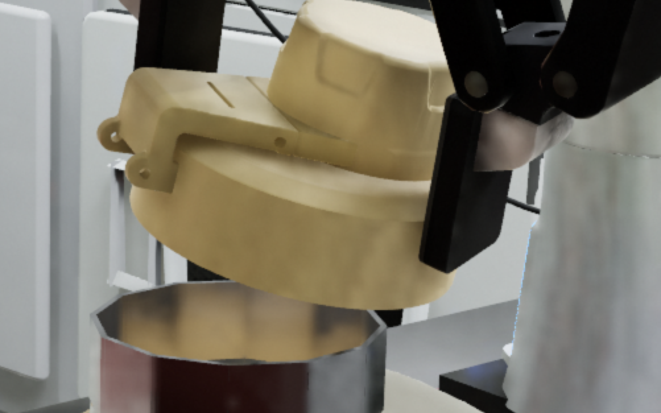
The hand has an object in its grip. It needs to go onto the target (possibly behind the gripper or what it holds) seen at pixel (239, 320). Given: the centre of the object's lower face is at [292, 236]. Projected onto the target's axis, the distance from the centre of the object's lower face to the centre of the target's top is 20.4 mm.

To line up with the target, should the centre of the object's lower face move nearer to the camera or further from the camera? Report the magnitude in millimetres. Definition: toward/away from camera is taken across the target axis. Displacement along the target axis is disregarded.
6 mm further
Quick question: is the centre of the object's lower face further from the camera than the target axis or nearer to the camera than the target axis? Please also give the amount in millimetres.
6 mm nearer
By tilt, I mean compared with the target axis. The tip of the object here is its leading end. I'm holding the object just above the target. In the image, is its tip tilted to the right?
No
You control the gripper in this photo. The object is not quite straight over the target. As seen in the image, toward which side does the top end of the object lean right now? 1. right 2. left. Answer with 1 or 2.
1
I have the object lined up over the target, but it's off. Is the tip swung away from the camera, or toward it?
Away from the camera.
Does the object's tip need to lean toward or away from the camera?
It needs to lean toward the camera.
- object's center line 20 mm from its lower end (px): [317, 148]
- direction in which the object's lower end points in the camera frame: [-0.27, 0.90, 0.35]
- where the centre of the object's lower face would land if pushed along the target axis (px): [289, 329]
